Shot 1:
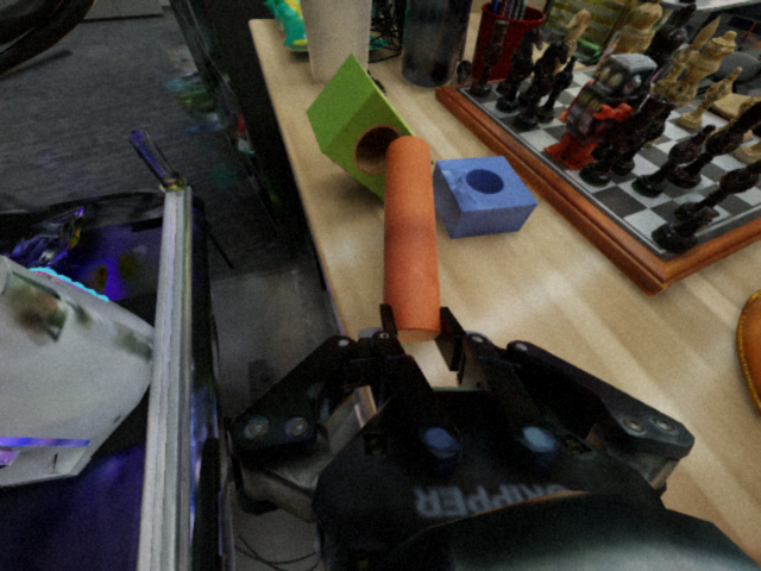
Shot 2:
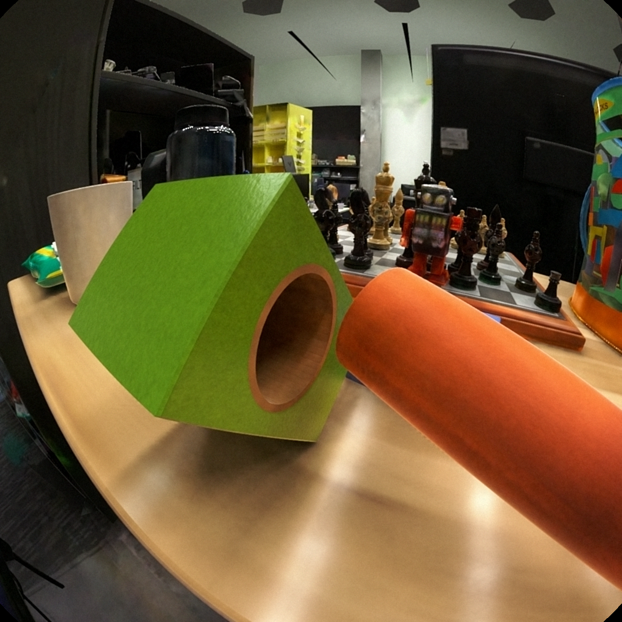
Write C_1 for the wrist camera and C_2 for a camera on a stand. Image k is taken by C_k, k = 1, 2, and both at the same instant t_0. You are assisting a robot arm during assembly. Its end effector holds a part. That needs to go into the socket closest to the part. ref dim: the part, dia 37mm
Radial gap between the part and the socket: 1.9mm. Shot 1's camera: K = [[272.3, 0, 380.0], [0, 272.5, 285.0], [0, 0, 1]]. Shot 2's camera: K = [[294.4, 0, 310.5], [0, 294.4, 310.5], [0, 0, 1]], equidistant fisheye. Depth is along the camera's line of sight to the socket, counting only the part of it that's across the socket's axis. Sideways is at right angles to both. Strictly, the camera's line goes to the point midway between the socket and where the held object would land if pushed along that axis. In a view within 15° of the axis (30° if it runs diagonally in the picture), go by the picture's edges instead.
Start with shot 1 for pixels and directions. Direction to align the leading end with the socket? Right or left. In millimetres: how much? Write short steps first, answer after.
Leading end at [407, 155], socket at [378, 151]
Gap along the axis ≈ 16.5 mm
Pushed straight in, it lands at [400, 144]
Its miss has a component of 22.5 px right
Scale that way ≈ 1.23 px/mm
Offset = 22.5 / 1.23 = 18.3 mm
Final answer: Left, 18.3 mm
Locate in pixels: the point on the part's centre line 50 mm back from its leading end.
[408, 204]
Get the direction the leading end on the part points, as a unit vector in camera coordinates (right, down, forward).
[0.02, -0.92, 0.39]
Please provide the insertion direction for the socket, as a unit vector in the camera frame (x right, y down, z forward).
[-0.32, -0.81, 0.49]
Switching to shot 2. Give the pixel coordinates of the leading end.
[377, 319]
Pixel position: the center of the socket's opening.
[300, 341]
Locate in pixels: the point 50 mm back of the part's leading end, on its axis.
[509, 414]
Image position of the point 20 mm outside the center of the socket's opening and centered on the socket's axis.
[363, 362]
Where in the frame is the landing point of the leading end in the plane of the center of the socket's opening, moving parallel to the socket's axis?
[331, 307]
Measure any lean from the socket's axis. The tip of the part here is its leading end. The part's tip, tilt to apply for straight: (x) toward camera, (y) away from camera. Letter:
x
